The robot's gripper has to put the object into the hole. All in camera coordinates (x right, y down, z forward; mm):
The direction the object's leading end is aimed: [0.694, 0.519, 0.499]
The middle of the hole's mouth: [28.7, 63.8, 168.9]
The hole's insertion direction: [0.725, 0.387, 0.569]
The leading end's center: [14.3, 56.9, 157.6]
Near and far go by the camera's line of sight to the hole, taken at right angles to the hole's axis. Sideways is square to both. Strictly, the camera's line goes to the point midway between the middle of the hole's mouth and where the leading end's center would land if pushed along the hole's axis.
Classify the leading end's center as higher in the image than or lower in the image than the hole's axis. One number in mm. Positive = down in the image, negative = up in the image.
0.7

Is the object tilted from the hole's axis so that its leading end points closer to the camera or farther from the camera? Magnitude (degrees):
1° closer

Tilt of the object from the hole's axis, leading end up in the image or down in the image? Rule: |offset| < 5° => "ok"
down
